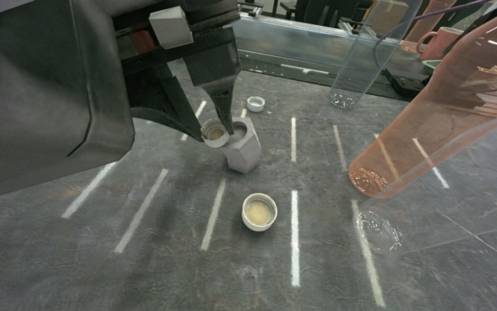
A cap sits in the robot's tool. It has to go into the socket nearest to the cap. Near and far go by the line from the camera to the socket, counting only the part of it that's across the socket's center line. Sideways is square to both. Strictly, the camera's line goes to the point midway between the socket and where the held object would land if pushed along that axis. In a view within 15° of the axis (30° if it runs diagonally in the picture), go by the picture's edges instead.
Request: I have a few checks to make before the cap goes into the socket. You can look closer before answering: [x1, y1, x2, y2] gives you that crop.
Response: [170, 100, 270, 200]
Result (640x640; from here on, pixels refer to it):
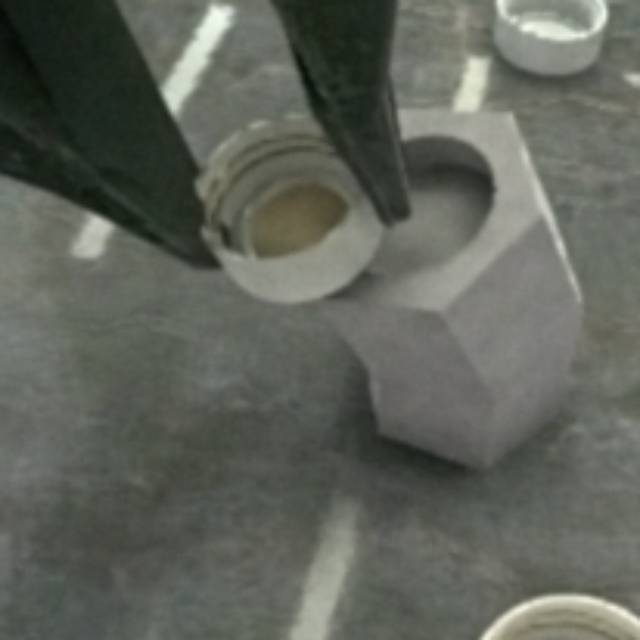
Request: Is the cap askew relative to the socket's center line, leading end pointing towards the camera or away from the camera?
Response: Away
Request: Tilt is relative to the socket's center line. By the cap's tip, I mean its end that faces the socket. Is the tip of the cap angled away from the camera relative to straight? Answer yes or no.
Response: yes
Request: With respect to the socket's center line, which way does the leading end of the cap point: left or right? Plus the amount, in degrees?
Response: Left, 4.8 deg
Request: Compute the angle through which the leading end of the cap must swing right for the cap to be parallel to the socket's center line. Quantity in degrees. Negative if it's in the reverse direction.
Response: 4.8
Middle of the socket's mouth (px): [413, 202]
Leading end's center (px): [304, 233]
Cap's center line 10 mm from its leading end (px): [285, 201]
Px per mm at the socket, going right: 5.6
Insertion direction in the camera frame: [0.28, 0.48, 0.83]
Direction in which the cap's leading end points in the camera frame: [0.15, 0.44, 0.89]
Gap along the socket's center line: 3 mm
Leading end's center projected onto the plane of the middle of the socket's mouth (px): [312, 244]
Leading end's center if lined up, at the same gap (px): [406, 191]
